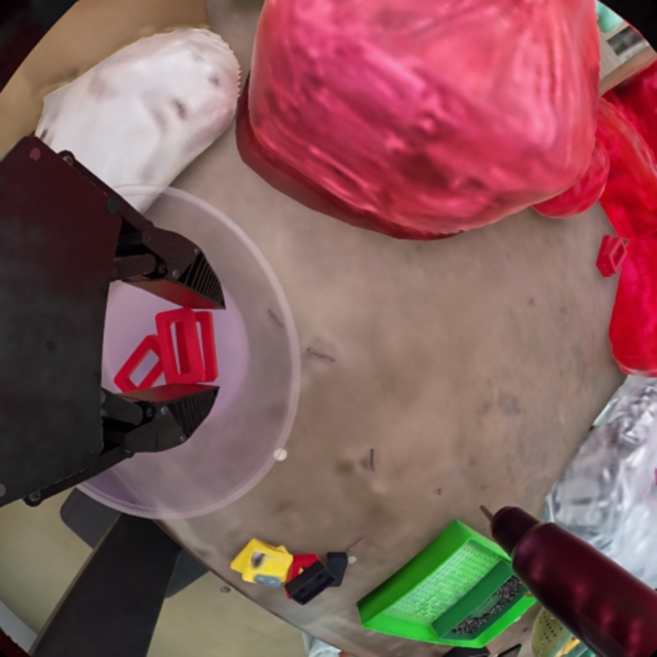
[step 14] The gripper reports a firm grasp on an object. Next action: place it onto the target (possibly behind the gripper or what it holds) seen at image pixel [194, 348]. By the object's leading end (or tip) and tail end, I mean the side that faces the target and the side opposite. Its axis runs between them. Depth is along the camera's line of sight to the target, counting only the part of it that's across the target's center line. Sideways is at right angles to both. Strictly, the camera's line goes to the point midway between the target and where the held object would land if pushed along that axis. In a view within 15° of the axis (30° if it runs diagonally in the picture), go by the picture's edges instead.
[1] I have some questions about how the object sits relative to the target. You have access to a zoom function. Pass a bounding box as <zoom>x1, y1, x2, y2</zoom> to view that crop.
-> <zoom>120, 280, 250, 410</zoom>
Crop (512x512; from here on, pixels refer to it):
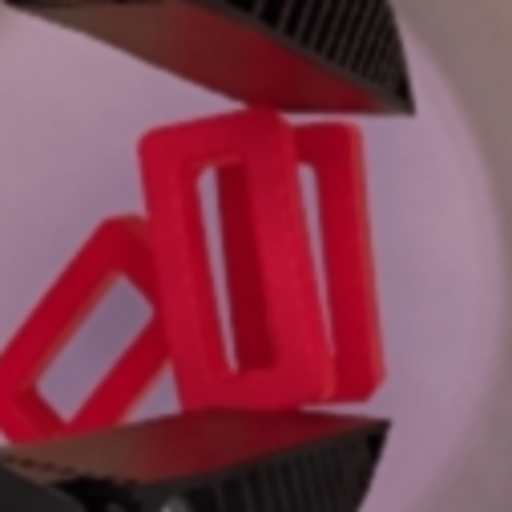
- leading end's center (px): (244, 267)
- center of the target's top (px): (290, 268)
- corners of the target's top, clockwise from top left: (208, 130), (349, 117), (377, 404), (239, 412)
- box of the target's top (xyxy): [208, 117, 377, 412]
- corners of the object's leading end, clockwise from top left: (156, 140), (291, 111), (341, 396), (204, 422)
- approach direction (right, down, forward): [-0.15, -0.06, 0.99]
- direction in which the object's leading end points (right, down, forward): [-0.17, 0.08, 0.98]
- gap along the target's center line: 4 mm
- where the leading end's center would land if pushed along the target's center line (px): (251, 264)
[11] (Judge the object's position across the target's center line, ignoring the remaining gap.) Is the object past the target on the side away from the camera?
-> Yes
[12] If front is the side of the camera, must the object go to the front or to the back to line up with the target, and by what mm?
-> To the front, 6 mm.
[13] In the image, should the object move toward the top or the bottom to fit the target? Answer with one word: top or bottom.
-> bottom
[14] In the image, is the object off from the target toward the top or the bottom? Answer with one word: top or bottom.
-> top
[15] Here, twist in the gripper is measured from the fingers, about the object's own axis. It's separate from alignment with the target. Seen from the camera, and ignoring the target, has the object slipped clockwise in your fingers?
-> No
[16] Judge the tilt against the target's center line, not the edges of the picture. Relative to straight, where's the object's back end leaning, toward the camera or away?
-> It's leaning toward the camera.
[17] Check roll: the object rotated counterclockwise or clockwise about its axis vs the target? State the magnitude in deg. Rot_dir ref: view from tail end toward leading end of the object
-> counterclockwise, 6.6°
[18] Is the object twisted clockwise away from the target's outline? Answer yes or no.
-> No
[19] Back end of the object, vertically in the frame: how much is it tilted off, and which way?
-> 7.3°, up
